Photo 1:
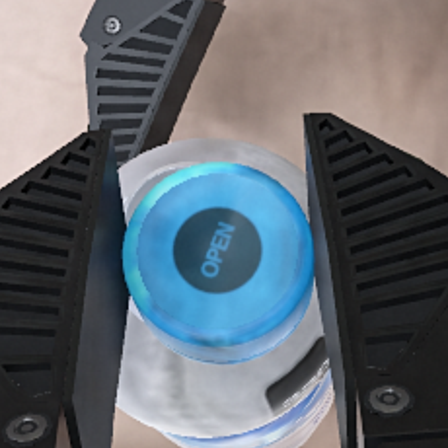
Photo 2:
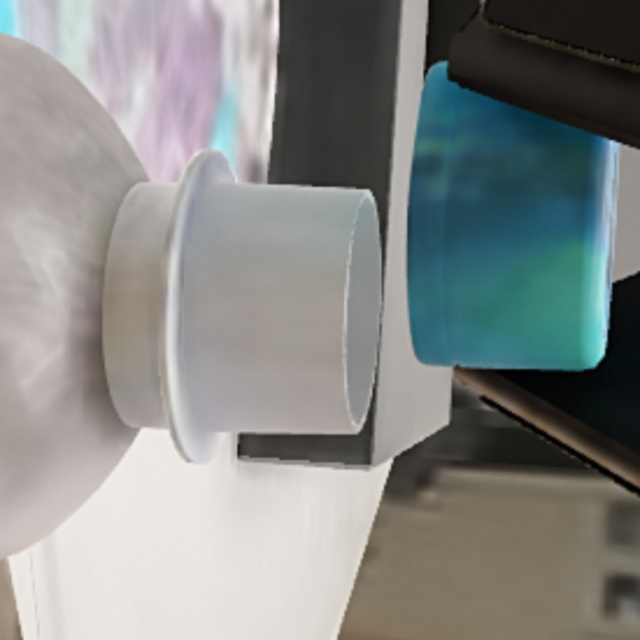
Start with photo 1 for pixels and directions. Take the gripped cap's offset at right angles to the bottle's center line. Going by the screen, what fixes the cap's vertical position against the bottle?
Bring it higher

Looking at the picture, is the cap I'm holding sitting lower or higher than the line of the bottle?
lower

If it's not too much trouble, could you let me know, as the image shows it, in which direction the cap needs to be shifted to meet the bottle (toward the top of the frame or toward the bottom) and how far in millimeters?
Toward the top of the frame, 9.5 mm

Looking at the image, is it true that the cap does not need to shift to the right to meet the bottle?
Yes

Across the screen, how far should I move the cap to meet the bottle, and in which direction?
6.7 mm to the left

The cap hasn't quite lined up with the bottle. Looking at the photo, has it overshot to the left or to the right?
It has overshot to the right.
